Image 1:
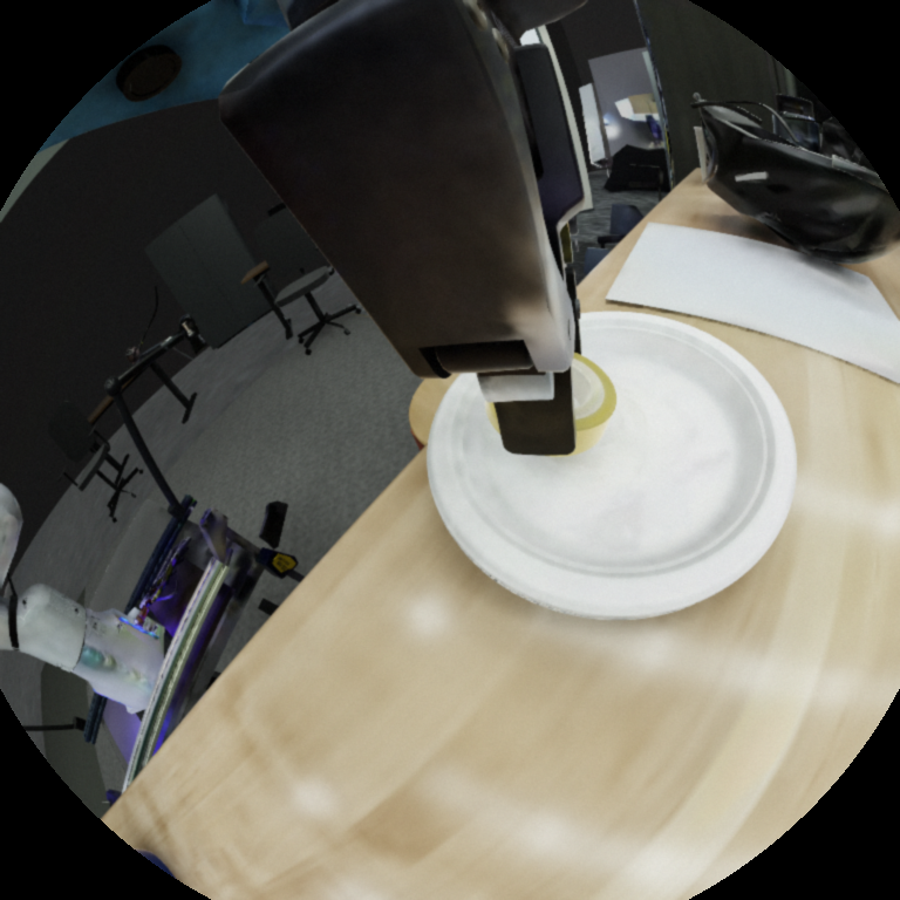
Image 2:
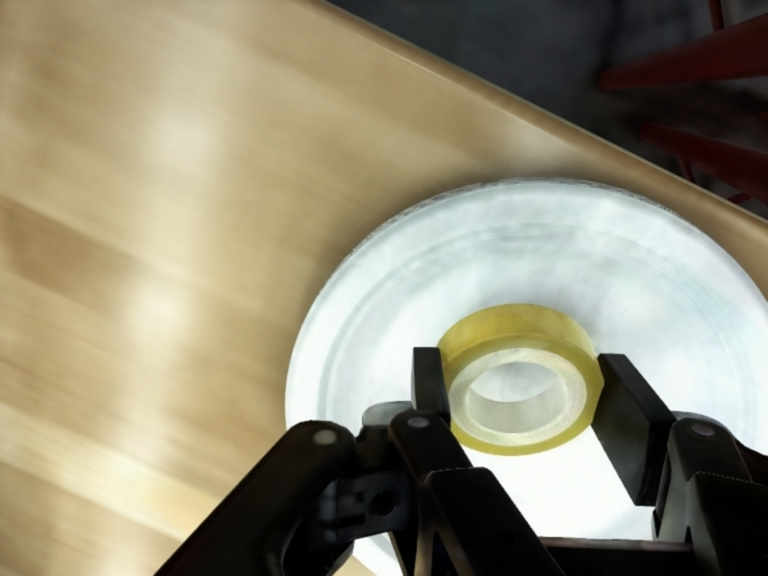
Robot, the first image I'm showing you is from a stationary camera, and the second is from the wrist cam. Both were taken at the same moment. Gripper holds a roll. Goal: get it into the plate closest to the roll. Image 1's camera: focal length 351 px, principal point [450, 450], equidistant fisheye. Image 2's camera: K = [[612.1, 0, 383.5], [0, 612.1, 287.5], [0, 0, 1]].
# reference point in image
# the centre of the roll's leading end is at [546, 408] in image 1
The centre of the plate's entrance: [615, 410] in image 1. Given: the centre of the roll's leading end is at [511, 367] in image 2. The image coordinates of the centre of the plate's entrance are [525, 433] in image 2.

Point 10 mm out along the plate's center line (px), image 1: [616, 390]
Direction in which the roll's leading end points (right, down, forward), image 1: [0.01, 0.63, 0.77]
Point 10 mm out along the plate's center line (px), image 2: [530, 451]
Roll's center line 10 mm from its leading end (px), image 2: [515, 392]
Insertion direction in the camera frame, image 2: [0.10, -0.31, 0.95]
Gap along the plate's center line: 8.3 mm
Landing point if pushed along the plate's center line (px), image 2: [508, 355]
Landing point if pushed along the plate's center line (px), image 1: [549, 423]
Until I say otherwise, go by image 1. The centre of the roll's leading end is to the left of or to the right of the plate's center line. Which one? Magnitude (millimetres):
Left, 26.4 mm
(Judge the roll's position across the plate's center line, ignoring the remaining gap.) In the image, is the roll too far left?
Yes
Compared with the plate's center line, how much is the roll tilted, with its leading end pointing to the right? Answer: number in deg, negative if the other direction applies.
-17.1
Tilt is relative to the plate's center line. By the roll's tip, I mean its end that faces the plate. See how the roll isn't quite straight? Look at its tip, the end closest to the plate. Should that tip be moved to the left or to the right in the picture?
Right
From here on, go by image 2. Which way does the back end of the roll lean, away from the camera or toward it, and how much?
Away from the camera, 17.2 degrees.
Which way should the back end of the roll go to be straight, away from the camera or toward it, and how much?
Toward the camera, 17.2 degrees.
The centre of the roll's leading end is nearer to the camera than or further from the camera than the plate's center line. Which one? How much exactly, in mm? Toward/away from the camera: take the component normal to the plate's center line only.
Nearer, 27.0 mm
